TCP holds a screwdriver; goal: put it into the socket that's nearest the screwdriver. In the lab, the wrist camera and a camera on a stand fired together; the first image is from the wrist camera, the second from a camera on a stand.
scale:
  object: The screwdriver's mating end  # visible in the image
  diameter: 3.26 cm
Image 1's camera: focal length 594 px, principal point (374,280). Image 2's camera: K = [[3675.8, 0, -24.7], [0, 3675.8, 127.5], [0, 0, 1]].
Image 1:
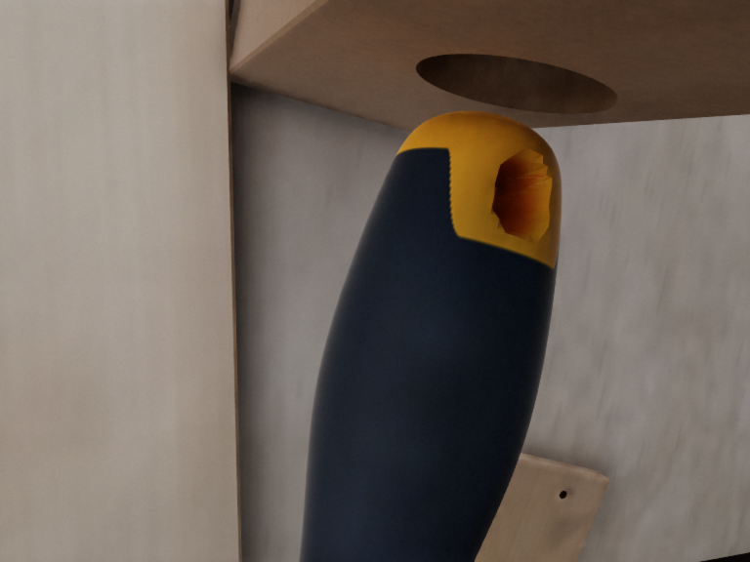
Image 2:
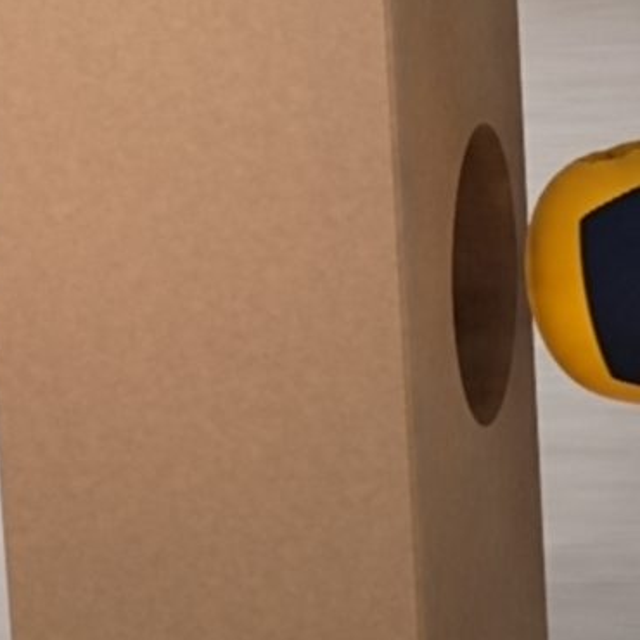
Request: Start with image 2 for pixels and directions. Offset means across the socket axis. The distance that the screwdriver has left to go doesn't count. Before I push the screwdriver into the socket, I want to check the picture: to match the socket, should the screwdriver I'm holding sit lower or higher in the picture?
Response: higher

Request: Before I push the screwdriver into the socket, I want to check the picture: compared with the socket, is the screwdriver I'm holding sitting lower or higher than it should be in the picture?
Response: lower

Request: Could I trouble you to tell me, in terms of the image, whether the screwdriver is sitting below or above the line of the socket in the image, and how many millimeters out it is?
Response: Below, 1.2 mm

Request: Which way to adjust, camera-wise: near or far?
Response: Far.

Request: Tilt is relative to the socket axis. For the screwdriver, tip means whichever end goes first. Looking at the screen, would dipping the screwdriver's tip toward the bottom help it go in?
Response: No

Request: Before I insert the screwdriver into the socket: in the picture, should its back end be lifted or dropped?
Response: Dropped

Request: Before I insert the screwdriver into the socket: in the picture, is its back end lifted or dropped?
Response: Lifted

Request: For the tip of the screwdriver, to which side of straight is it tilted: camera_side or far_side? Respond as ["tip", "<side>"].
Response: ["tip", "far_side"]
